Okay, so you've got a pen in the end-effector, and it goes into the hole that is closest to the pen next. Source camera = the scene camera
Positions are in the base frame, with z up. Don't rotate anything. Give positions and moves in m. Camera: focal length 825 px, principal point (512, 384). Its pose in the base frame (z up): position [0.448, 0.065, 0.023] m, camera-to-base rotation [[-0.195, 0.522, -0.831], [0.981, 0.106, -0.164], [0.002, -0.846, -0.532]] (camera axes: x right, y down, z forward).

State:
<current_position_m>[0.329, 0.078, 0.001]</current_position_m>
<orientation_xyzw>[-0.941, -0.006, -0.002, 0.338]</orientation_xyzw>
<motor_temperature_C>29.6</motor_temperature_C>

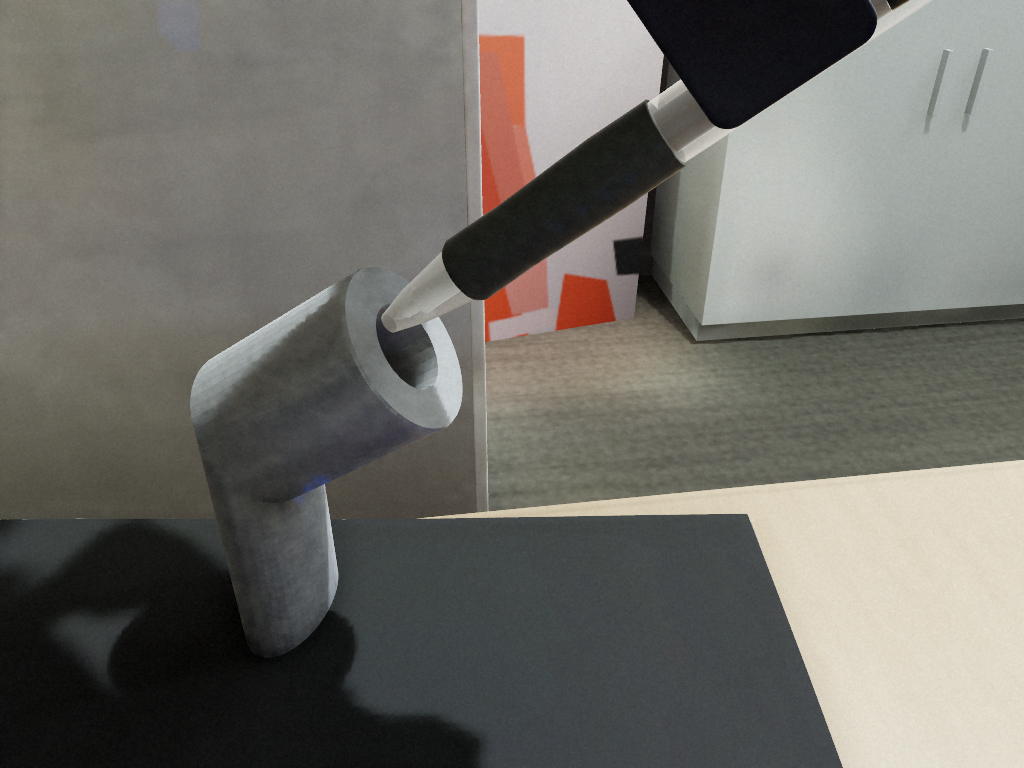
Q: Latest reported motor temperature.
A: 29.6 C

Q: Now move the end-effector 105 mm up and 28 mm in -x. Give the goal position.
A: [0.301, 0.078, 0.106]
